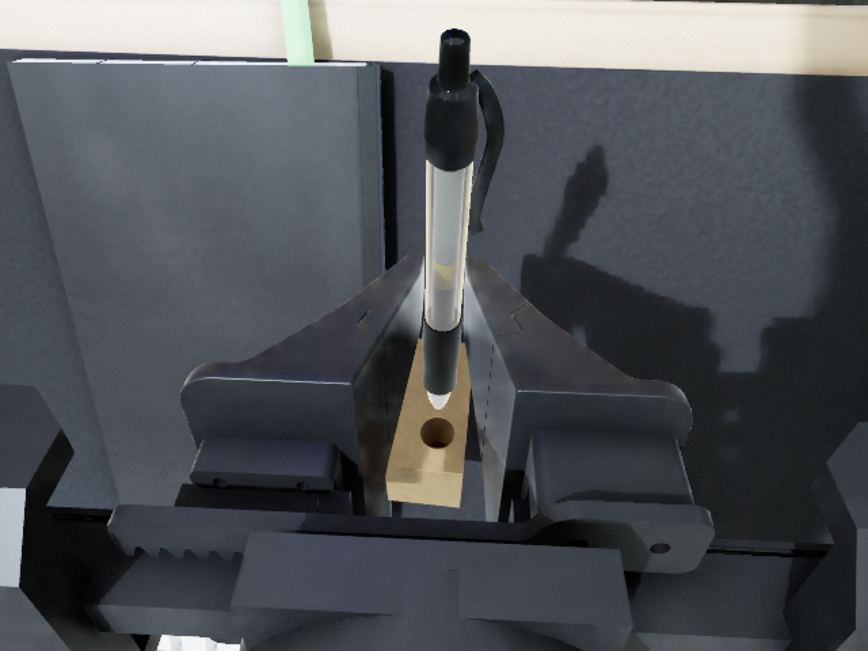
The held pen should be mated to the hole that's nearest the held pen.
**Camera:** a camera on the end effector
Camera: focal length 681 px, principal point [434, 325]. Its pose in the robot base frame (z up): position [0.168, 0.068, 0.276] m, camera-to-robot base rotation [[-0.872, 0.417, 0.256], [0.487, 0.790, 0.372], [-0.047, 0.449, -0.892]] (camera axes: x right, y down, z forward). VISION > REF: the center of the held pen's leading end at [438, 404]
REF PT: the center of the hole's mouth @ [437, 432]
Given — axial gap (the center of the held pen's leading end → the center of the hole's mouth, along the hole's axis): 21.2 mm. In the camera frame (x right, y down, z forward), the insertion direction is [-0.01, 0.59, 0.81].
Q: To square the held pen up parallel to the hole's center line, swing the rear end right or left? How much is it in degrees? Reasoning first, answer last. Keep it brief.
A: Leading end at [438, 404]
50 mm back along its center line: [441, 326]
If it were straight, that would be at [440, 319]
The difference has a component of 1.4 px right
At about 3.46 px/mm, that's 1.4 / 3.46 = 0.4 mm
Its rear end leans asin(0.4 / 50) = 0° that way
Answer: 0 degrees
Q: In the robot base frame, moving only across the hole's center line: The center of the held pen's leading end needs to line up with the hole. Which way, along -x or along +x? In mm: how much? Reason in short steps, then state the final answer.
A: Move right ≈ 0.0 mm, along [-0.86, 0.50, -0.03]
Move to the far side ≈ -0.1 mm, along [-0.21, -0.41, -0.89]
x: 0.0 × -0.86 + -0.1 × -0.21 = 0.0 mm
Answer: 0.0 mm
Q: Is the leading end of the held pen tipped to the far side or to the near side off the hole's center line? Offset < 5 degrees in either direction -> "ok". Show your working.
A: Leading end at [438, 404]
50 mm back along its center line: [441, 326]
If it were straight, that would be at [440, 319]
The difference has a component of 6.9 px to the near side
At about 2.8 px/mm, that's 6.9 / 2.8 = 2.5 mm
Its rear end leans asin(2.5 / 50) = 3° that way, so its leading end points to the far side
Answer: ok
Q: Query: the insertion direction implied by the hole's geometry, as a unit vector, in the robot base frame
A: [0.46, 0.76, -0.46]
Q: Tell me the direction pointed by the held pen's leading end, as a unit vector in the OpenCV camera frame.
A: [-0.02, 0.55, 0.84]
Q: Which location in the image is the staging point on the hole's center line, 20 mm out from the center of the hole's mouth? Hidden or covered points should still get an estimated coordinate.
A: [438, 406]
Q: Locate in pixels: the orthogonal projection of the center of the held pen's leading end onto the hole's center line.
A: [438, 404]
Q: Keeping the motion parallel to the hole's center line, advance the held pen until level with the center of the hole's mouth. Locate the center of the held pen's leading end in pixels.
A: [437, 432]
